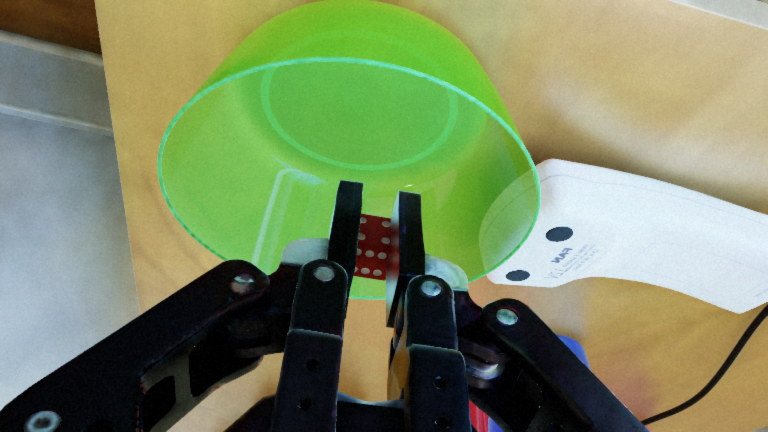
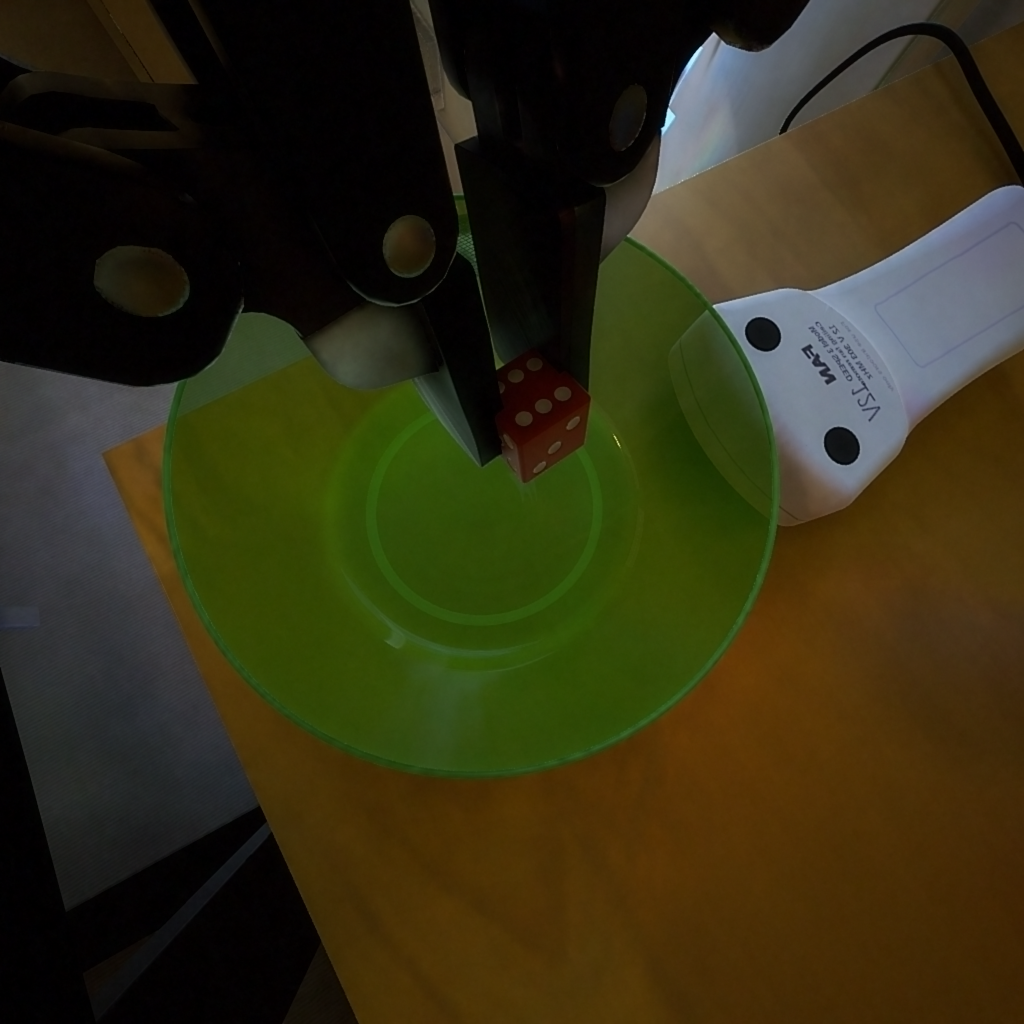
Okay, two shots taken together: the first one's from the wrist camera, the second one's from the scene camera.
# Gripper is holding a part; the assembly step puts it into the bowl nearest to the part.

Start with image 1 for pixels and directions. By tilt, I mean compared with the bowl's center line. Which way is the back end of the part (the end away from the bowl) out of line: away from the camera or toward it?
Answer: Toward it
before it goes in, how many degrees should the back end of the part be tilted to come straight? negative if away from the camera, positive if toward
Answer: -14°
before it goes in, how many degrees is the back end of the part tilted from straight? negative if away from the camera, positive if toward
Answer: +14°
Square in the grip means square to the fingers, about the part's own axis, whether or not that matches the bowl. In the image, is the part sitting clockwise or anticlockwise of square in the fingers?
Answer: clockwise
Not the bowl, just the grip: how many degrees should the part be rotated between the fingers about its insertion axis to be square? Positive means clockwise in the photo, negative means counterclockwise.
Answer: -2°
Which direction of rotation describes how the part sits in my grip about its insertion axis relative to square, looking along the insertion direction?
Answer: Clockwise
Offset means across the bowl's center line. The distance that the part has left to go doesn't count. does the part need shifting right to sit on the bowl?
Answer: no
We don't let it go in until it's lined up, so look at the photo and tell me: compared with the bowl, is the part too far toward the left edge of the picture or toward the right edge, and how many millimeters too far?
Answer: Toward the right edge, 7.1 mm
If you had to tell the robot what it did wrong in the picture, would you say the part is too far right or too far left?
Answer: I'd say it's too far right.
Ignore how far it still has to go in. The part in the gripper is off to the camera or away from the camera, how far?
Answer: Away from the camera, 6.4 mm.
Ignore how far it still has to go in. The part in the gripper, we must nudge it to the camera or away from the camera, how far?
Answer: To the camera, 6.4 mm.
